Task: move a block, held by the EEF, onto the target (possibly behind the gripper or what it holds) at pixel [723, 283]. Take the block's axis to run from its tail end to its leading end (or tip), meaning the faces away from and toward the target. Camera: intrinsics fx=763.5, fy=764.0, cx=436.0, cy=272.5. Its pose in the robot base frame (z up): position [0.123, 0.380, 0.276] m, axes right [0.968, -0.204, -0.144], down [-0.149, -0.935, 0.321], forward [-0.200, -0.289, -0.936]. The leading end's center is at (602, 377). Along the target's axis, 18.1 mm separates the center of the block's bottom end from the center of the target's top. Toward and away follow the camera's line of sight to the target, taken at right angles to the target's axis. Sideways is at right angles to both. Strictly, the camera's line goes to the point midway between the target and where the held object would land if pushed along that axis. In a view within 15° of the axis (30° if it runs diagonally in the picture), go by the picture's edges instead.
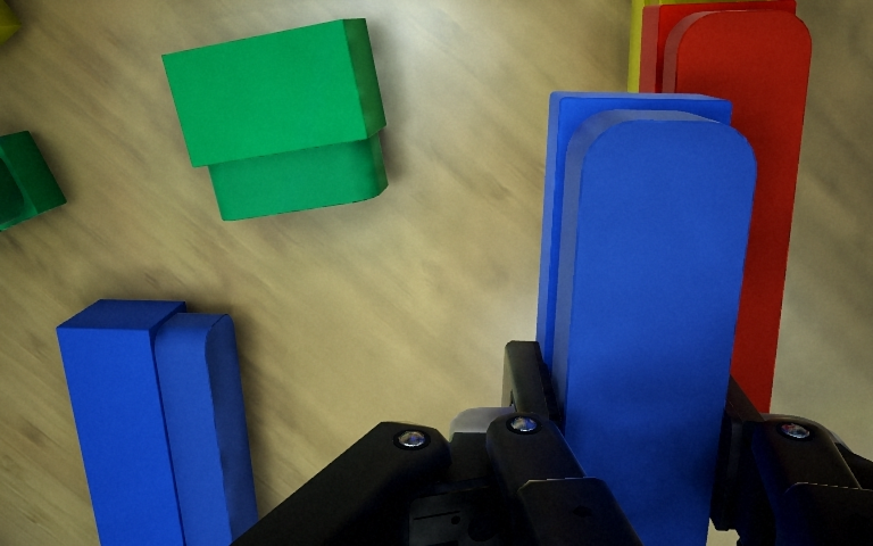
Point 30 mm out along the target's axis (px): (753, 333)
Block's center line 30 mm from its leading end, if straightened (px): (611, 447)
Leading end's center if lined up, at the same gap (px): (740, 311)
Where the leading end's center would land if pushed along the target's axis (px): (597, 345)
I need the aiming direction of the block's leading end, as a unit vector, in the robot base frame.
[-0.11, -0.02, -0.99]
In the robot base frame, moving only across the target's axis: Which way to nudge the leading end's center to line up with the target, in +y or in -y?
+y
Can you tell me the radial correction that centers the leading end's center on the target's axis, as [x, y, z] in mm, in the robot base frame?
[31.2, 11.6, 0.0]
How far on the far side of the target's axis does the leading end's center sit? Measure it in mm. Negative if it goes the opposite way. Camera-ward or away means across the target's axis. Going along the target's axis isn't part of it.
6
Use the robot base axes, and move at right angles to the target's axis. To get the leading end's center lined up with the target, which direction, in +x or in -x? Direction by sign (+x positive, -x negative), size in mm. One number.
31
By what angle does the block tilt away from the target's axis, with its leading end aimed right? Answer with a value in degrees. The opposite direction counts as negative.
-6
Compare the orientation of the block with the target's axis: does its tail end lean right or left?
Right
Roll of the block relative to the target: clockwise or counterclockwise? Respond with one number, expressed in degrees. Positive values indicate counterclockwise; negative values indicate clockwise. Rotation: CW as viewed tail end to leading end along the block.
-3
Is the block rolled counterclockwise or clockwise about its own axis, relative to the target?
Clockwise
